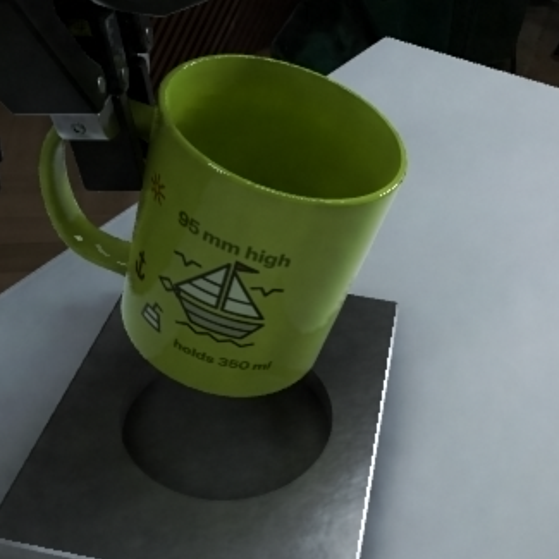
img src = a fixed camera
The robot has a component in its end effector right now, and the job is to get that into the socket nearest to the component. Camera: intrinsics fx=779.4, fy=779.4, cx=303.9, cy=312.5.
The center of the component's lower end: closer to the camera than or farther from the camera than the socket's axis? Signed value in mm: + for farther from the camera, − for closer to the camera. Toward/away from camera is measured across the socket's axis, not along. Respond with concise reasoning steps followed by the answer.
Bottom at (223, 317), socket at (227, 410)
Gap along the axis ≈ 24.4 mm
Pushed straight in, it lands at (224, 359)
Its miss has a component of 51.8 px farther from the camera
Scale that way ≈ 1.75 px/mm
Offset = 51.8 / 1.75 = 29.6 mm
Final answer: 29.6

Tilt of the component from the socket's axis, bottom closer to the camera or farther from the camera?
farther
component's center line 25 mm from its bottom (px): (237, 274)
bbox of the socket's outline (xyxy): [119, 337, 332, 500]
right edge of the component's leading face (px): (320, 331)
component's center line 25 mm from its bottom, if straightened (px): (223, 270)
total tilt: 14°
